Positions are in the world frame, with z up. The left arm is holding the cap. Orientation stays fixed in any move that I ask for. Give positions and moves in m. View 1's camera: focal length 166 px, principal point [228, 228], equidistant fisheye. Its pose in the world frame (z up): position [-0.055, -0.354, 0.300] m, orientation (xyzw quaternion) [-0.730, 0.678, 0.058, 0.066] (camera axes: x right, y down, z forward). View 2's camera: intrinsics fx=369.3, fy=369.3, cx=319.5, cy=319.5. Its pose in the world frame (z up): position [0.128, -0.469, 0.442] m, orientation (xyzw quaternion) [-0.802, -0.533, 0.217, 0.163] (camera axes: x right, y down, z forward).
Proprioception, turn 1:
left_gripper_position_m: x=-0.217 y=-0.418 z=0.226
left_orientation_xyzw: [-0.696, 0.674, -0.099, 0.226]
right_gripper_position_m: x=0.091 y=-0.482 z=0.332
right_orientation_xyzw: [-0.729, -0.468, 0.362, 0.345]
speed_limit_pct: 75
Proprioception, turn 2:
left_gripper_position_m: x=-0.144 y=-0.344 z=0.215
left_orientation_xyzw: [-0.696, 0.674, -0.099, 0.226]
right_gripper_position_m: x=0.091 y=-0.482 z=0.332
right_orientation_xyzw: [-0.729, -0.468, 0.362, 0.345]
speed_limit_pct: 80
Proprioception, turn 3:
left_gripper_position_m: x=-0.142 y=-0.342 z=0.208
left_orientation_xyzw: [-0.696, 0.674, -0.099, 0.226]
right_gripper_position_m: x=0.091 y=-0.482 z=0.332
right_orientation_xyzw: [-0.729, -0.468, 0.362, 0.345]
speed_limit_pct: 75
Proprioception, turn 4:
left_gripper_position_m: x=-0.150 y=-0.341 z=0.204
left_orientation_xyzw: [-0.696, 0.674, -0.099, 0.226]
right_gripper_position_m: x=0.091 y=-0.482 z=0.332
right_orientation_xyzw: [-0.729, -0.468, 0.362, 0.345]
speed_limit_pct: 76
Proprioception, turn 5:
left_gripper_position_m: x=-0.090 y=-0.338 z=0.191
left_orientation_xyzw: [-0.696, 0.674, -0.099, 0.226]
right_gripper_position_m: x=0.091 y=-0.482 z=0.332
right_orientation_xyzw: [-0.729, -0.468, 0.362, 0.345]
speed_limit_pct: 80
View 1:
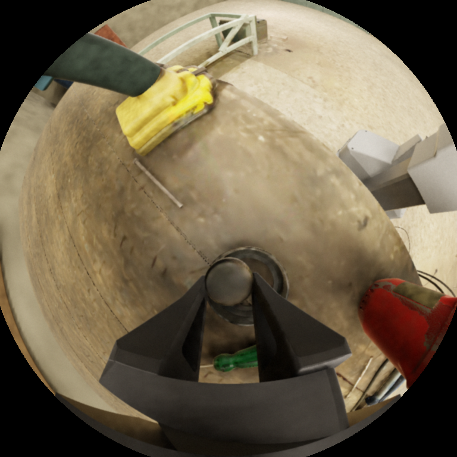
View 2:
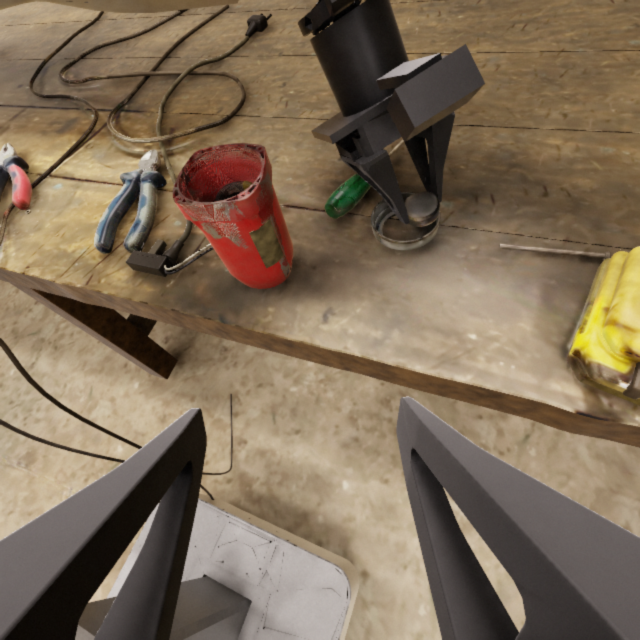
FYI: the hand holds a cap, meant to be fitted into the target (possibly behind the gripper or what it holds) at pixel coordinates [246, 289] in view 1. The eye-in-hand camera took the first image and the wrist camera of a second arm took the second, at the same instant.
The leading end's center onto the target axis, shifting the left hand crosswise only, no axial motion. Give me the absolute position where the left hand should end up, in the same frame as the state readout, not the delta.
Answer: x=-0.098 y=-0.350 z=0.191

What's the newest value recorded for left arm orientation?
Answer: [-0.696, 0.674, -0.099, 0.226]

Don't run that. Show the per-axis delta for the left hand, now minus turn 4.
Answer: x=0.060 y=0.003 z=-0.013
